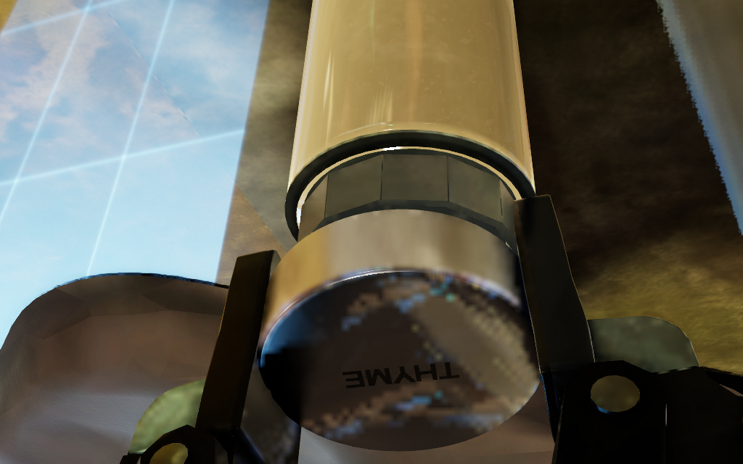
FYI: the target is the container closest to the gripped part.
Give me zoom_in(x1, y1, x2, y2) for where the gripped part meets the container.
zoom_in(210, 4, 670, 464)
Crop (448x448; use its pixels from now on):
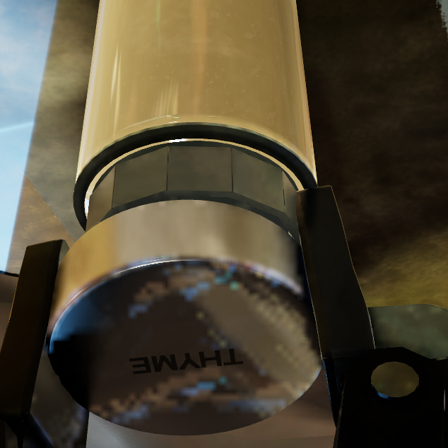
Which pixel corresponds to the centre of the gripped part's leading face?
(184, 299)
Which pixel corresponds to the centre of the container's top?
(194, 258)
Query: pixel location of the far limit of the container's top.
(193, 312)
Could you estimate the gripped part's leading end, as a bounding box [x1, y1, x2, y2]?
[54, 198, 315, 378]
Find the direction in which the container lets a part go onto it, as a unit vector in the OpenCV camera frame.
[0.04, -0.81, 0.59]
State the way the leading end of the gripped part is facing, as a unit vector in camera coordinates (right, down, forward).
[0.01, -0.65, 0.76]
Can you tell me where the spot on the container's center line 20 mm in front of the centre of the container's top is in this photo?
(193, 367)
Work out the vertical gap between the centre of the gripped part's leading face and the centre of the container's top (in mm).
6.2 mm
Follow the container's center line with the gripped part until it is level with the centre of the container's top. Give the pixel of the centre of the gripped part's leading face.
(185, 268)
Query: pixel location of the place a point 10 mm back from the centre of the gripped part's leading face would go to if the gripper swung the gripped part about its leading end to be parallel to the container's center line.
(183, 354)
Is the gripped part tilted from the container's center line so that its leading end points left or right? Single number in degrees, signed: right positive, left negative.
-2
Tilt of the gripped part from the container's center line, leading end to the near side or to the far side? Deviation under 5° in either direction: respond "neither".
far side
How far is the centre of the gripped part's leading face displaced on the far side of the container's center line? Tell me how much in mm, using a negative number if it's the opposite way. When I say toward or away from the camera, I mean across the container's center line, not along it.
3.2
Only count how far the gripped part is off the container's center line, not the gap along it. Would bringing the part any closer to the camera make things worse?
No
